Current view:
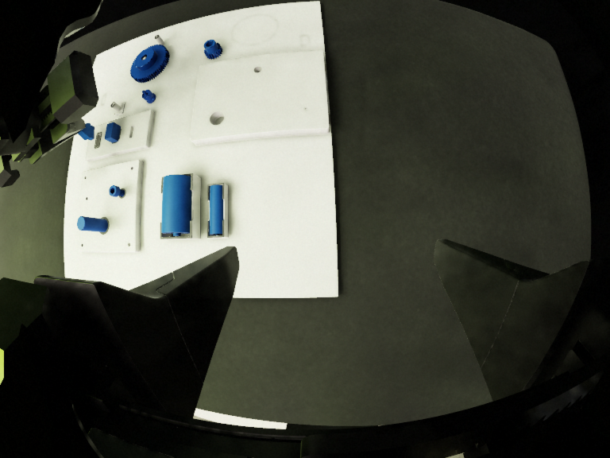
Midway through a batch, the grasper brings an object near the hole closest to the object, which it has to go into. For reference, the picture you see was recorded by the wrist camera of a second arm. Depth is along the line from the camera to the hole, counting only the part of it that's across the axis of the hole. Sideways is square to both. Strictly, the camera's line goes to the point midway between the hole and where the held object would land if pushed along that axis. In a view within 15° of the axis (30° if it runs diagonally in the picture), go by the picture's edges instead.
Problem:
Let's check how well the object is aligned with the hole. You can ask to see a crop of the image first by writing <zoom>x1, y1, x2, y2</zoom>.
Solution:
<zoom>30, 70, 130, 170</zoom>
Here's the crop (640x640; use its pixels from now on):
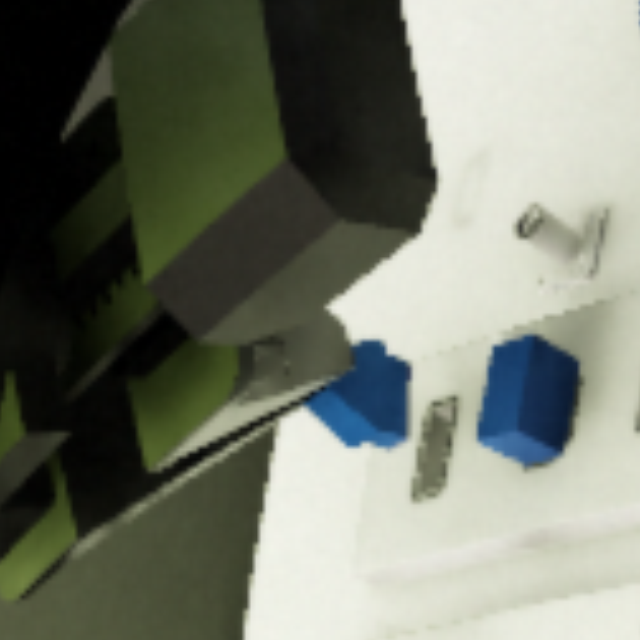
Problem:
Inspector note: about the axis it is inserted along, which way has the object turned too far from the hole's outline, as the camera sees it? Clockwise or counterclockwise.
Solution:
counterclockwise
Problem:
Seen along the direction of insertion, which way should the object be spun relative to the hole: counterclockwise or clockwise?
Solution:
It should be spun clockwise.
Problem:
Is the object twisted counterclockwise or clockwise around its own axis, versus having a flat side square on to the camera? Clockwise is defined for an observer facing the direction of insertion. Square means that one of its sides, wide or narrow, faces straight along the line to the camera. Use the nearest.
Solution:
Counterclockwise
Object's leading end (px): (400, 406)
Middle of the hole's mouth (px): (434, 448)
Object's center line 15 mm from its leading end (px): (351, 388)
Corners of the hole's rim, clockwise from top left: (430, 410), (453, 403), (439, 487), (416, 494)
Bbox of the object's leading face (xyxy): [389, 362, 411, 451]
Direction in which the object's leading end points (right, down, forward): [0.07, -0.02, 1.00]
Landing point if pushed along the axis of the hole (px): (442, 427)
